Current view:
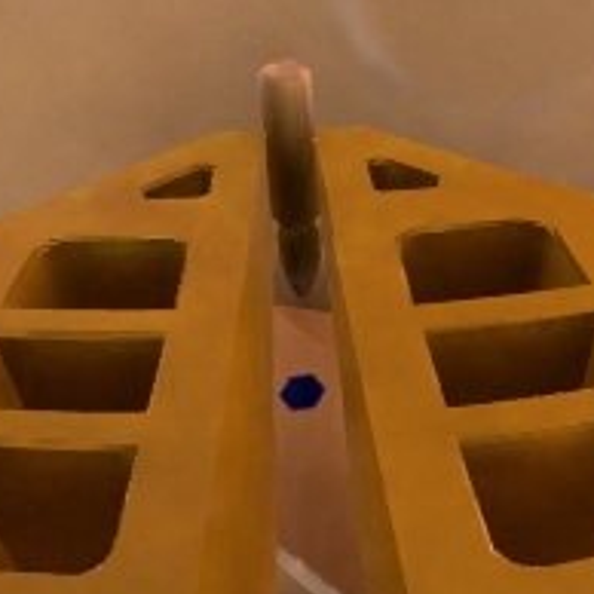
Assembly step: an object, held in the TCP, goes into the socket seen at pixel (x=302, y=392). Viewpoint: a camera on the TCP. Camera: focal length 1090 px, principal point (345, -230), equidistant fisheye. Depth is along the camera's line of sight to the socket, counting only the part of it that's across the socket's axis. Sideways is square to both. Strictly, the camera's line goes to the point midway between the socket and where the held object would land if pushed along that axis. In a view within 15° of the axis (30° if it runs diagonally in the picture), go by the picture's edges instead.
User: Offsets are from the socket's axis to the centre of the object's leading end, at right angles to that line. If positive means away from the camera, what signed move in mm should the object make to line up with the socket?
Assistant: +9 mm
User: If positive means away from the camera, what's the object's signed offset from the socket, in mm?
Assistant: -9 mm
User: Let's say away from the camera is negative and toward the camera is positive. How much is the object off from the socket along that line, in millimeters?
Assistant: +9 mm
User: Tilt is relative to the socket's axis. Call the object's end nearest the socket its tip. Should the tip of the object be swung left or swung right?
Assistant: It should be swung right.
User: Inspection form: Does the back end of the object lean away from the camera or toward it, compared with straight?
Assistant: The back end leans 11° away from the camera.
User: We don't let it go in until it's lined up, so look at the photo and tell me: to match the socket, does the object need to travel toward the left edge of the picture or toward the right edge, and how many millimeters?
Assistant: Toward the left edge, 5 mm
